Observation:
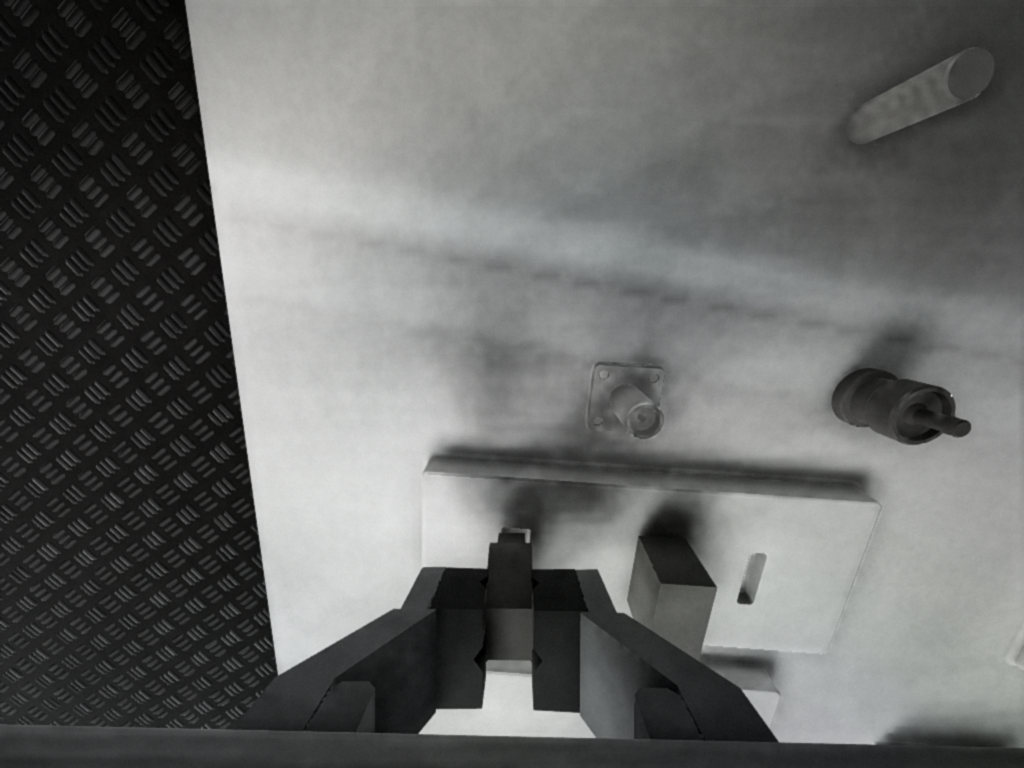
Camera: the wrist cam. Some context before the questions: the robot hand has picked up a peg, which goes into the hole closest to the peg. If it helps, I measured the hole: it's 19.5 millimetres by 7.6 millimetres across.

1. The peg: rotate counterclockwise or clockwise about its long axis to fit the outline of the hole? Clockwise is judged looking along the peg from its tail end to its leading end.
Clockwise
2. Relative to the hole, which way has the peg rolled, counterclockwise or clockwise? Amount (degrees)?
Counterclockwise, 4.3 degrees
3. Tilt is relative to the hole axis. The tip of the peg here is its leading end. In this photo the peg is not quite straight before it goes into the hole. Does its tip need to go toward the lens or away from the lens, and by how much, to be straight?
Toward the lens, 16.1°
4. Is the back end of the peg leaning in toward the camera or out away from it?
toward
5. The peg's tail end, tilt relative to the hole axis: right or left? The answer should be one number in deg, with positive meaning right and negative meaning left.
-0.5
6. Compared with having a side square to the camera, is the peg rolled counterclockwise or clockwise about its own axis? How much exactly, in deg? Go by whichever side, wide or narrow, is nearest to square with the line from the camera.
Counterclockwise, 3.1 degrees
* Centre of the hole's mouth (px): [513, 559]
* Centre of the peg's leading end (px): [511, 568]
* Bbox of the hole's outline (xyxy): [497, 527, 530, 590]
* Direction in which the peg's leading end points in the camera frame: [0.02, 0.02, 1.00]
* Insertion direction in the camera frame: [0.02, -0.26, 0.96]
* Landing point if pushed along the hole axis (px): [512, 558]
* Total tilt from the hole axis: 16.1 degrees
